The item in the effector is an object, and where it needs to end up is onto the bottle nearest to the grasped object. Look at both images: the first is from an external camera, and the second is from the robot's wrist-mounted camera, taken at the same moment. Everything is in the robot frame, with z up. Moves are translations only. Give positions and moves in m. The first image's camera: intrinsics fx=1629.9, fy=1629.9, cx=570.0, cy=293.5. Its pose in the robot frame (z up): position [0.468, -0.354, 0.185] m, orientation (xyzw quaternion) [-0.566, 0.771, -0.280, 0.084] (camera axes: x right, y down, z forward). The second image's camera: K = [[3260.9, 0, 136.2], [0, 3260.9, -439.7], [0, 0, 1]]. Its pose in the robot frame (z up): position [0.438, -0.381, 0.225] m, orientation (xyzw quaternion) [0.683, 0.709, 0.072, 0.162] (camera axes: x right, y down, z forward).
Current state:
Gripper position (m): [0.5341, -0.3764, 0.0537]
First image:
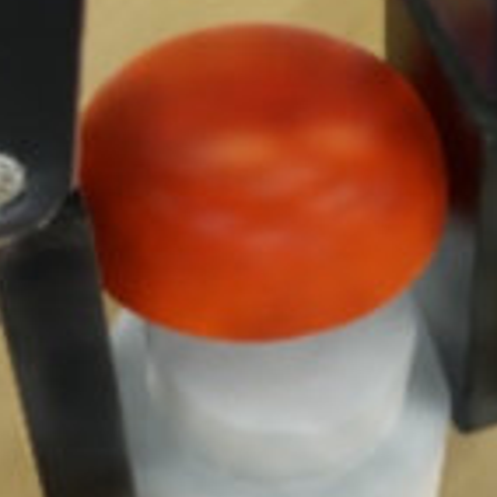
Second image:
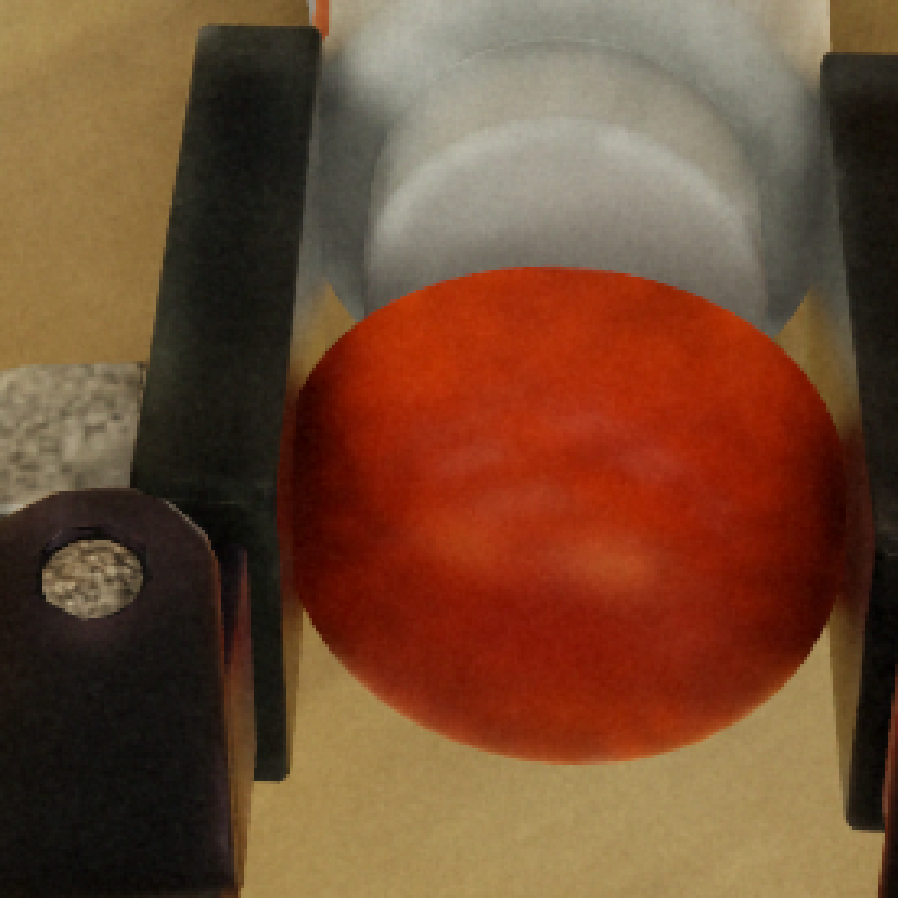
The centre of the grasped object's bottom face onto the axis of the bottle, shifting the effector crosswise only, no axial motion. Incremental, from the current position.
[-0.0064, -0.0004, 0.0000]

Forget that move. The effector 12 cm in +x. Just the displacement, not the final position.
[0.1200, 0.0000, 0.0000]
